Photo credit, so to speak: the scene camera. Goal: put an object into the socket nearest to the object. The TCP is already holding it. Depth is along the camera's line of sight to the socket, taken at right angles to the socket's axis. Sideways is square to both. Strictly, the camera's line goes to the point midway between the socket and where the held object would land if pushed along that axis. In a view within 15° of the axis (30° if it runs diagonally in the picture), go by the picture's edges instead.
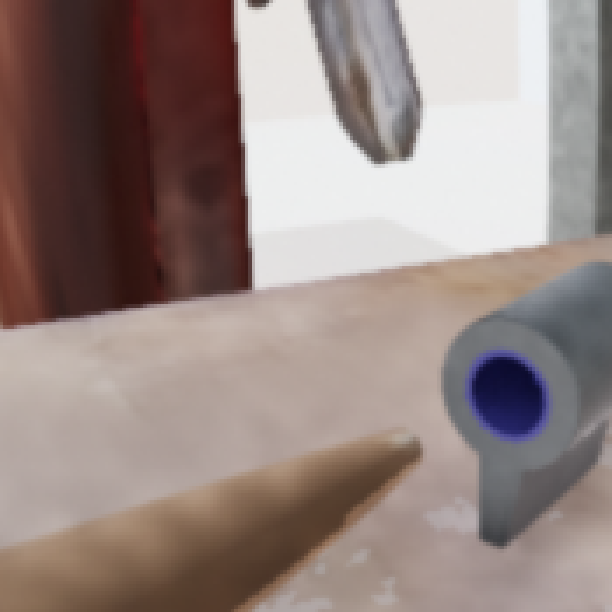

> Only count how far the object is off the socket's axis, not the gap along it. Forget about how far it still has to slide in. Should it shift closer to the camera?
Yes
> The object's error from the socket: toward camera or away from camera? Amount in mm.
Away from camera, 6 mm.
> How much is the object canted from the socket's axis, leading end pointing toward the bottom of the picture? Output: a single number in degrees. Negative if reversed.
2
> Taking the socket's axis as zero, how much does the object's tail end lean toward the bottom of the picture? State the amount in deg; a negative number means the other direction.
-2
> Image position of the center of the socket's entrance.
x=507, y=396
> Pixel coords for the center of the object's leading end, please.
x=408, y=446
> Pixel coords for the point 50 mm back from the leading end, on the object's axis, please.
x=131, y=596
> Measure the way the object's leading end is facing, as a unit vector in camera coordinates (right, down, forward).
[0.72, -0.24, 0.65]
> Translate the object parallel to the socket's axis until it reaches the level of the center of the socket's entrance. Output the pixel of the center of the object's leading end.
x=472, y=404
